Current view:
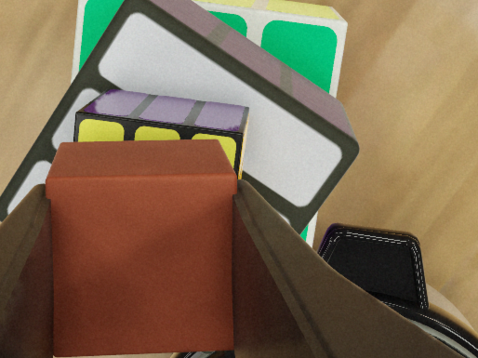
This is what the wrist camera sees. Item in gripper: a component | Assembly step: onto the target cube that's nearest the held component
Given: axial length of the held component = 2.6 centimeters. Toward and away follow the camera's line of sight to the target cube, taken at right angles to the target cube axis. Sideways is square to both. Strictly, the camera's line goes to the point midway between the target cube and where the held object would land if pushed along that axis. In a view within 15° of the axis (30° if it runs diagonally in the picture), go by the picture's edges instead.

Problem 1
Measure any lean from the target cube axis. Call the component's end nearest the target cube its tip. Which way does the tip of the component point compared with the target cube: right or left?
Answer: Left
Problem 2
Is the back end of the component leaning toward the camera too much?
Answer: Yes
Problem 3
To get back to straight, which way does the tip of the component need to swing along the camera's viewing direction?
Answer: Toward the camera
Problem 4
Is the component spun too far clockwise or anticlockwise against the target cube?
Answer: anticlockwise
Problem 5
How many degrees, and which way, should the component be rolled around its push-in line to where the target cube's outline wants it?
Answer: 7° clockwise.
